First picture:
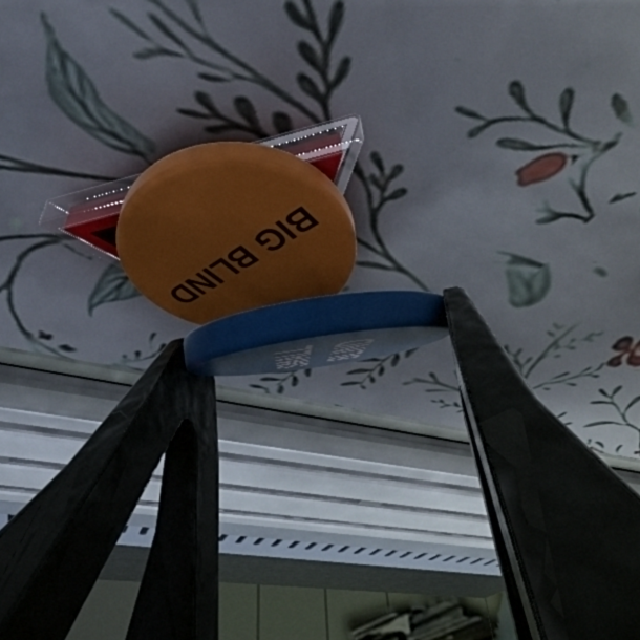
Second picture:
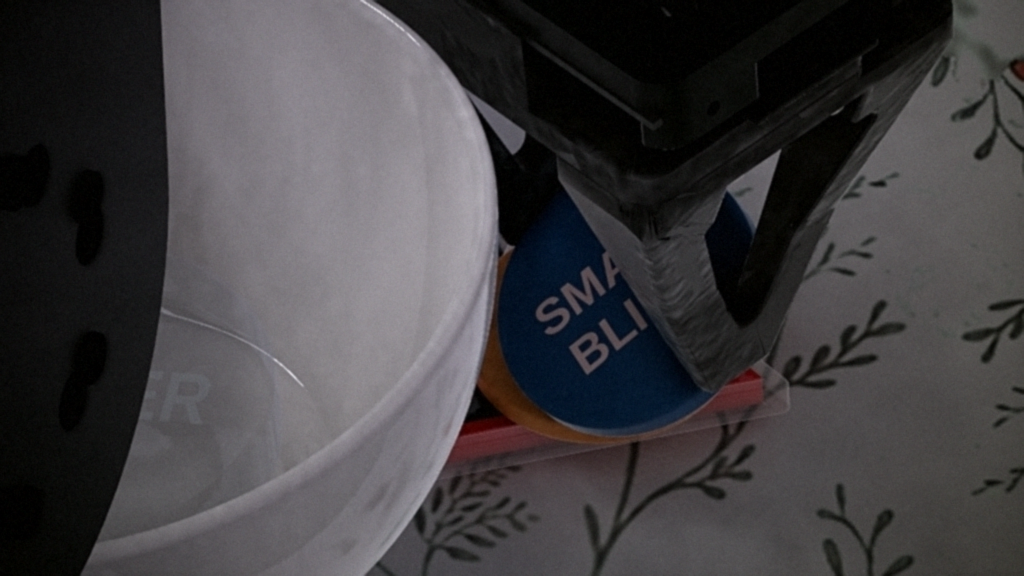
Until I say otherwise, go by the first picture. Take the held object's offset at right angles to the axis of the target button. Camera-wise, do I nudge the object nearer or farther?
farther
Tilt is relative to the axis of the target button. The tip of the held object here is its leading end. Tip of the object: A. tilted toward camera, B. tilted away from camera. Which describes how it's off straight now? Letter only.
A
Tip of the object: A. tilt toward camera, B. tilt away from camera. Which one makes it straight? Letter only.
B
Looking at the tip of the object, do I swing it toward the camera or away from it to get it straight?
Away
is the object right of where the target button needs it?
yes
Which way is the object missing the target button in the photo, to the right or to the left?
It's missing it to the right.
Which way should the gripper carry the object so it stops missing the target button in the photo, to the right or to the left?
It should carry it to the left.
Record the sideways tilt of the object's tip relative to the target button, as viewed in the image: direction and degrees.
Left, 7°
